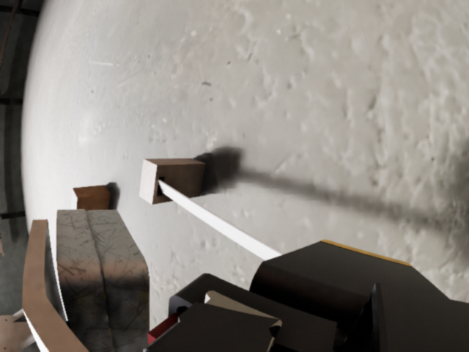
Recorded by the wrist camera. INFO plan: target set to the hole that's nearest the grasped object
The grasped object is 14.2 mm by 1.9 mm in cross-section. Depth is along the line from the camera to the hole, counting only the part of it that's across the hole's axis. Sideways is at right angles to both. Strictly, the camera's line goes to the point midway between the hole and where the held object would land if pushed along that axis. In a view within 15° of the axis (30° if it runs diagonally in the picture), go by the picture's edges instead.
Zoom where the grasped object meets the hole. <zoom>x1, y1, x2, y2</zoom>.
<zoom>120, 130, 220, 230</zoom>
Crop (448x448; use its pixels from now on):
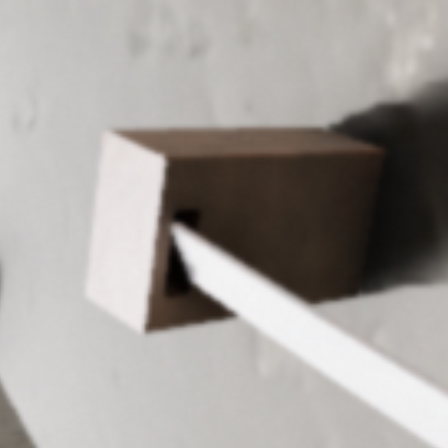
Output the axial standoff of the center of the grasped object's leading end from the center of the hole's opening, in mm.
0.9
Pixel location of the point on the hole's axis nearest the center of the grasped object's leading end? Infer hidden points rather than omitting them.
(184, 255)
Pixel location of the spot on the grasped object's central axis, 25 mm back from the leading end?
(244, 292)
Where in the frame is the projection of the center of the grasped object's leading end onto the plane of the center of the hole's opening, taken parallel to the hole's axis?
(181, 250)
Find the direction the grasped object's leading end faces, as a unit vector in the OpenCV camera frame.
[-0.68, -0.27, 0.68]
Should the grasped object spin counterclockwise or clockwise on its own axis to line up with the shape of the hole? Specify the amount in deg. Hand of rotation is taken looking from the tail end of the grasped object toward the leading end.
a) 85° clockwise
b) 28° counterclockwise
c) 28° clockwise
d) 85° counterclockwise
c
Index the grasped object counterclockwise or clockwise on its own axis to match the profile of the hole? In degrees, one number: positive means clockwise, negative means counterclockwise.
+28
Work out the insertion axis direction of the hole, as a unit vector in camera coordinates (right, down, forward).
[-0.79, -0.29, 0.54]
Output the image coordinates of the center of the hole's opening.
(181, 253)
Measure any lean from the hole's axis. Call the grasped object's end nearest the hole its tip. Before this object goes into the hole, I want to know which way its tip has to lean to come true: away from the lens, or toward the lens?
Toward the lens
